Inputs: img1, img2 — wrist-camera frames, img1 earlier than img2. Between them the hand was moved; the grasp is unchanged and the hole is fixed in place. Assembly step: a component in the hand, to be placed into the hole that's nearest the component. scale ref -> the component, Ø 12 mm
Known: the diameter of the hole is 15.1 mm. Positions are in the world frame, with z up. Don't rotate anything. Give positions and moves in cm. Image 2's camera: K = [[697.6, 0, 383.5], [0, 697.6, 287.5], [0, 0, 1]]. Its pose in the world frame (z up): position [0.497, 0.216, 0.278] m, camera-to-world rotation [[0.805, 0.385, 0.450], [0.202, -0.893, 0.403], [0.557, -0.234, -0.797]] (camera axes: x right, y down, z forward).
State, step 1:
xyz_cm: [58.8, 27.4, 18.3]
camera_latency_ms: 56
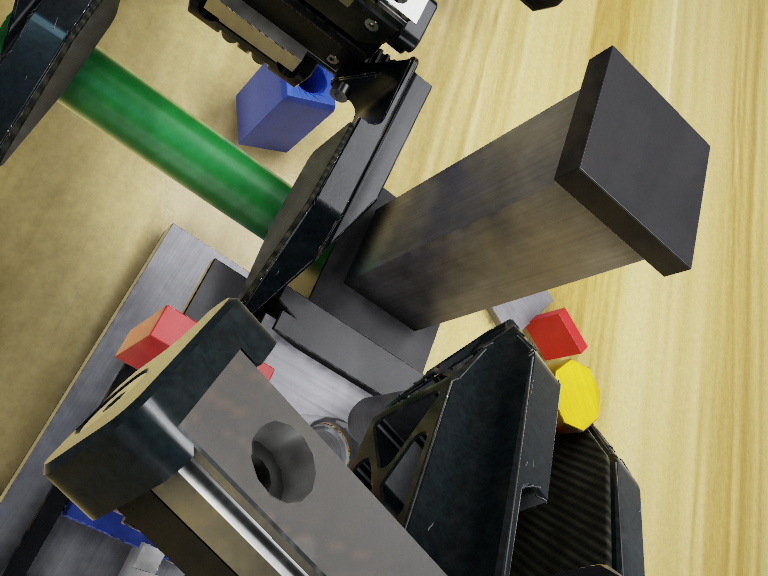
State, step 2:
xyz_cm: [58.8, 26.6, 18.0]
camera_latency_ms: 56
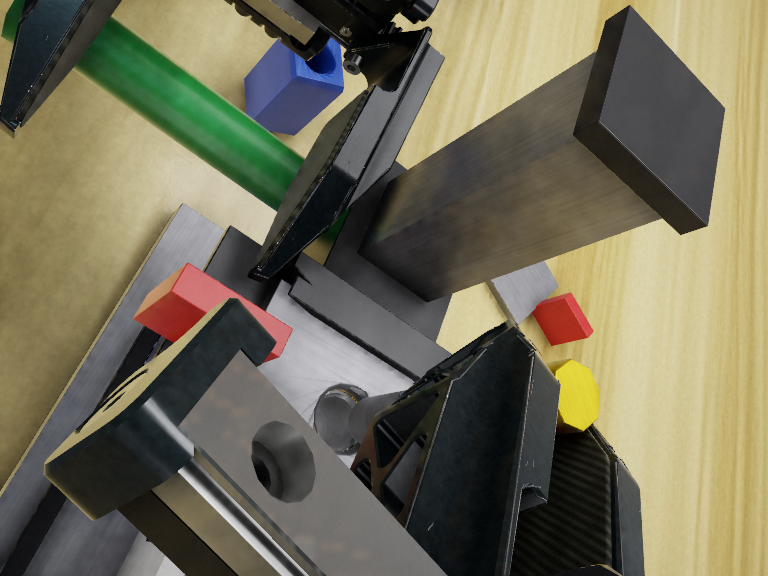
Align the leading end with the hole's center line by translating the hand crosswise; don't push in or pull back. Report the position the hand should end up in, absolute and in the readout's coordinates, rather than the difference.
[58.3, 26.6, 18.0]
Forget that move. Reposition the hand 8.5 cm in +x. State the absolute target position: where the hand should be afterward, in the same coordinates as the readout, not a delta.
[67.3, 26.6, 18.0]
